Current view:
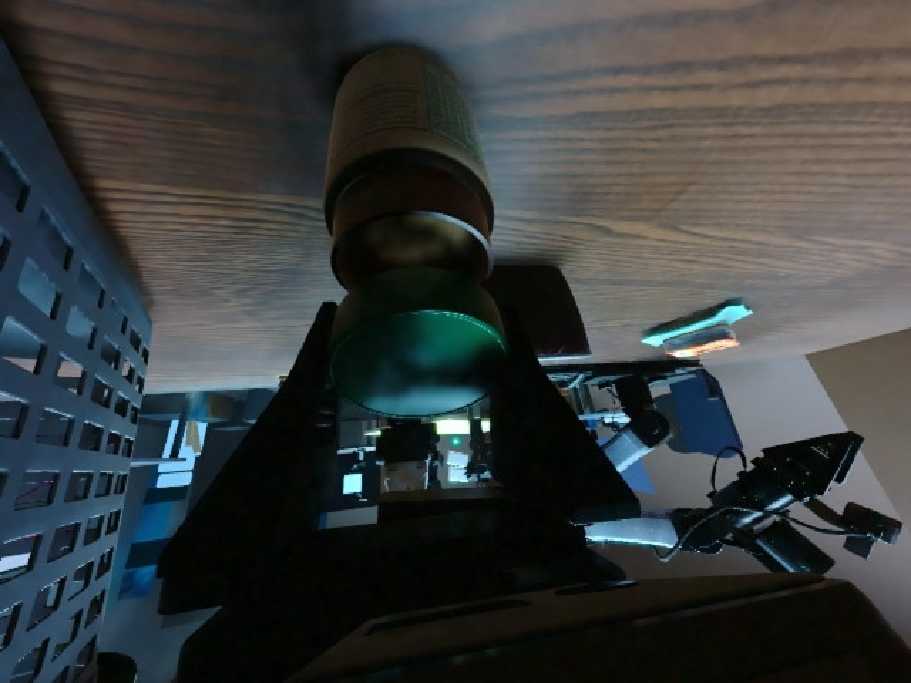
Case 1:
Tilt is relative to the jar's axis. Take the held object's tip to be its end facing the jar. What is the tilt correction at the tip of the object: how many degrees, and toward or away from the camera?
20.0° toward the camera
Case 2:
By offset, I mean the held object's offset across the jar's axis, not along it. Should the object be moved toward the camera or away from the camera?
toward the camera
